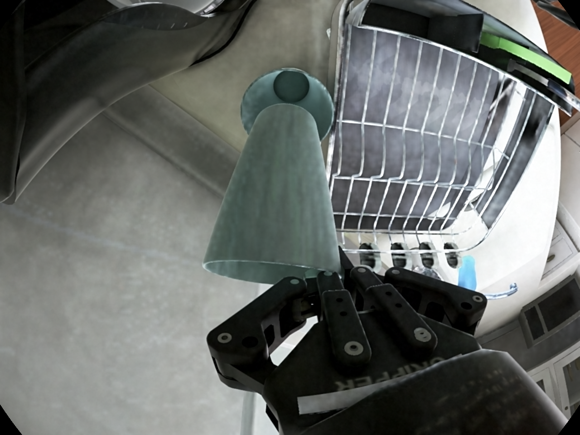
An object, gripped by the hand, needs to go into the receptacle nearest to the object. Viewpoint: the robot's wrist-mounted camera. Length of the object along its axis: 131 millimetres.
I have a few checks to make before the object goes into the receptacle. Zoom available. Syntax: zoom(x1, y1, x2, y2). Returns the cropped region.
zoom(170, 20, 490, 340)
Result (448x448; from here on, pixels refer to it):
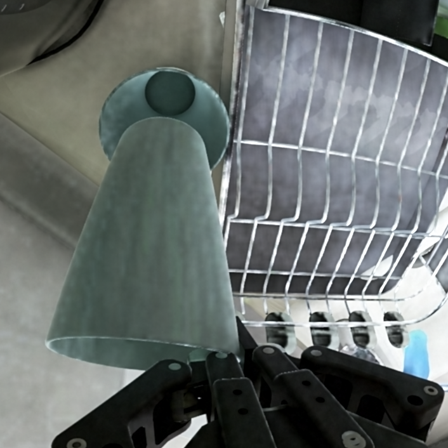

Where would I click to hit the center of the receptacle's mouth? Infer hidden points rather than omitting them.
(163, 132)

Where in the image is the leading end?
(162, 146)

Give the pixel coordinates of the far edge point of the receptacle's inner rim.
(155, 186)

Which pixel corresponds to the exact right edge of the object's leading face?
(202, 152)

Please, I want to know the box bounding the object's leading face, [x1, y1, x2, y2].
[121, 115, 203, 172]

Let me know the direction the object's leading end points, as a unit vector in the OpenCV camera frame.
[0.07, -0.92, 0.39]

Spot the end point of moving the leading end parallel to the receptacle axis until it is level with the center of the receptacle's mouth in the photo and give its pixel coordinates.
(163, 138)

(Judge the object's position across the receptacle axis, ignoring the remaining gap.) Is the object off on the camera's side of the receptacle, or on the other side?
the other side

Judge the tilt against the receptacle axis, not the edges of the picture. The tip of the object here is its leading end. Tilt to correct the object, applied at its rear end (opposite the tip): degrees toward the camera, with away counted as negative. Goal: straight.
23°

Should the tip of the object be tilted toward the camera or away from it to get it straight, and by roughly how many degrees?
Away from the camera, 23°

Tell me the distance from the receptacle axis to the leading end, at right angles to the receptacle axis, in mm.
4.3 mm

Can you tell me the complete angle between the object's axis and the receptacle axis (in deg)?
23°
